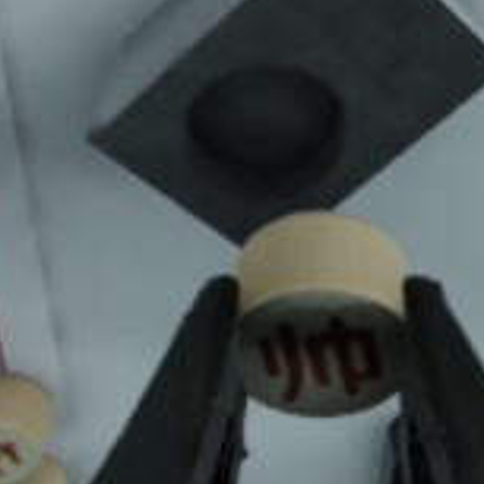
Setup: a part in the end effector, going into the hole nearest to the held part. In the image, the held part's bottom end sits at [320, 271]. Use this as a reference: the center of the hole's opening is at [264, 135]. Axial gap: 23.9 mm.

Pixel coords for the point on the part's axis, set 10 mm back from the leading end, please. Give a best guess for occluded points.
[320, 339]
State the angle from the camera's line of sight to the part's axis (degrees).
51.2
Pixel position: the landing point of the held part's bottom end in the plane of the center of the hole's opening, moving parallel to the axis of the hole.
[308, 156]
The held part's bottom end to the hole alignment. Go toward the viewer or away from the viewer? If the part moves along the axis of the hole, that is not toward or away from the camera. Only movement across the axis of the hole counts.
Toward
